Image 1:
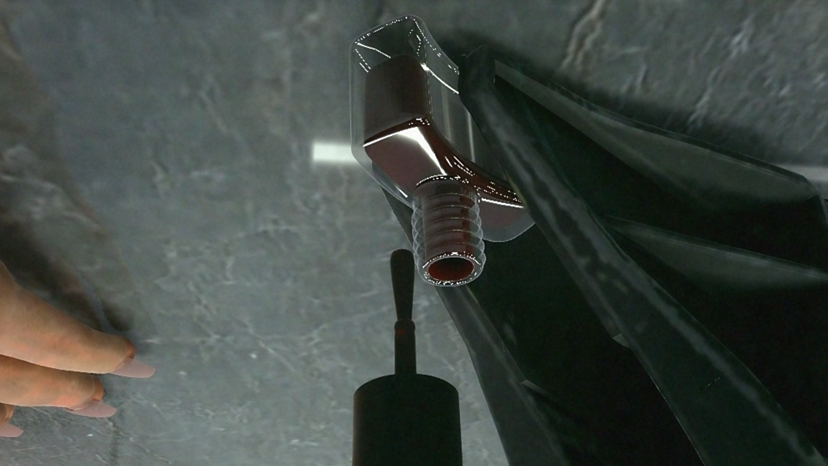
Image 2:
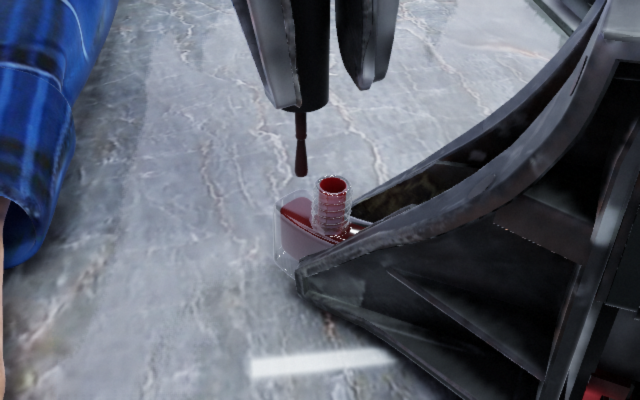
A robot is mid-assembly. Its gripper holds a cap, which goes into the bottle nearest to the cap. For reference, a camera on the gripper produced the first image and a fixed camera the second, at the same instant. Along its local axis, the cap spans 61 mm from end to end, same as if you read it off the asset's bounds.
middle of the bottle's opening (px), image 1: (450, 269)
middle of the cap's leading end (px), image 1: (402, 253)
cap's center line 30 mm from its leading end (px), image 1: (405, 430)
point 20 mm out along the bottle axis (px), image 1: (457, 381)
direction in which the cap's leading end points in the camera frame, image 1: [-0.02, -0.81, 0.59]
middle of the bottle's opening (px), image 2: (333, 184)
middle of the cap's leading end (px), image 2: (301, 175)
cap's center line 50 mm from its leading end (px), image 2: (297, 4)
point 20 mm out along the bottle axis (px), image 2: (335, 126)
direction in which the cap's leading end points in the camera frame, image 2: [-0.01, 0.78, 0.62]
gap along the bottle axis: 0.4 mm
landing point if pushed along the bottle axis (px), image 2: (301, 175)
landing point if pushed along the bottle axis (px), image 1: (401, 251)
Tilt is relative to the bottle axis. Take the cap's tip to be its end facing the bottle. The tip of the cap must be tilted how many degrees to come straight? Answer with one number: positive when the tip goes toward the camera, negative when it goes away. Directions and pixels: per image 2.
-2°
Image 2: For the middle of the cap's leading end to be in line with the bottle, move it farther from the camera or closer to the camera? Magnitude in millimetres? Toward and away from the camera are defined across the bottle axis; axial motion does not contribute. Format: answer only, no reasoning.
closer, 3.8 mm
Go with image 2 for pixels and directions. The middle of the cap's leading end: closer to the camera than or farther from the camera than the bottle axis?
farther
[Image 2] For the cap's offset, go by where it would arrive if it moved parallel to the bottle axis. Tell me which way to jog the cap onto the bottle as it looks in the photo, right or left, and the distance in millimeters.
Right, 9.3 millimeters
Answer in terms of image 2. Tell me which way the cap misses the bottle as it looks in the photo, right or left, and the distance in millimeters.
Left, 9.3 millimeters
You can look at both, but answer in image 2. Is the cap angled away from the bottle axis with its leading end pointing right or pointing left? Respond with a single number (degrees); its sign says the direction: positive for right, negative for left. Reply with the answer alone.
1
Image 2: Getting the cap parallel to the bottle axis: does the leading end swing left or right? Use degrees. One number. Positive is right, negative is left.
-1
